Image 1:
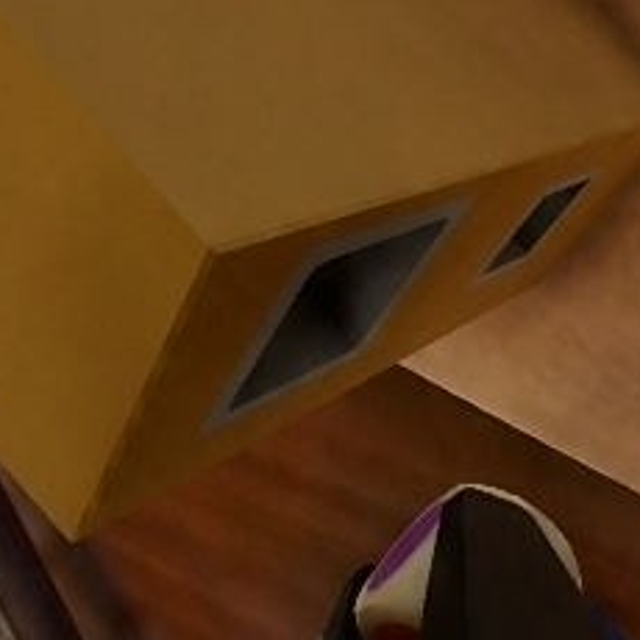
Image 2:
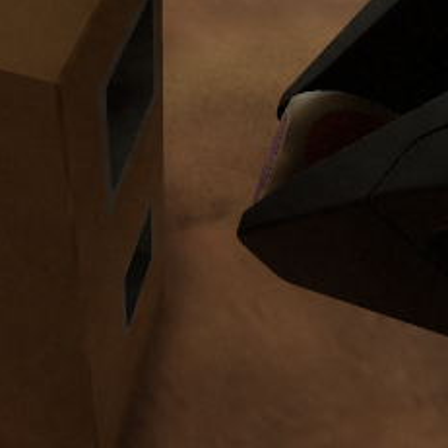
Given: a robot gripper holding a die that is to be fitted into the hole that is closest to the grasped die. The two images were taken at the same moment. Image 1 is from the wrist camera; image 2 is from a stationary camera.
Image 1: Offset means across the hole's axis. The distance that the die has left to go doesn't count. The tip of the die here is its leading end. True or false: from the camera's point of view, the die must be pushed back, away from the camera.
False
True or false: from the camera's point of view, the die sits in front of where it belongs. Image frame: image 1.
False
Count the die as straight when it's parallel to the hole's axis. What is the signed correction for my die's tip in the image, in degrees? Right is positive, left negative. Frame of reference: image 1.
6.5°
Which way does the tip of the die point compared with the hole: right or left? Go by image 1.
Left
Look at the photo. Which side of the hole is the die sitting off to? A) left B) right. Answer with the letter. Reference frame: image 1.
A
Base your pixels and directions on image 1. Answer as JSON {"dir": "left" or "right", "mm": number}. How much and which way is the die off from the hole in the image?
{"dir": "left", "mm": 12.9}
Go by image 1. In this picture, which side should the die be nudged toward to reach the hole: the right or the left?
It should be nudged toward the right.
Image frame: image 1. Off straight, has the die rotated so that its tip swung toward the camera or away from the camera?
Toward the camera
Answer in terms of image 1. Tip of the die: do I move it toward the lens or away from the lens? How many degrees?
Away from the lens, 10.3°
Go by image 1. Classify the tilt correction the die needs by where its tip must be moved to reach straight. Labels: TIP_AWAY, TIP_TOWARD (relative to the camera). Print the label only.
TIP_AWAY
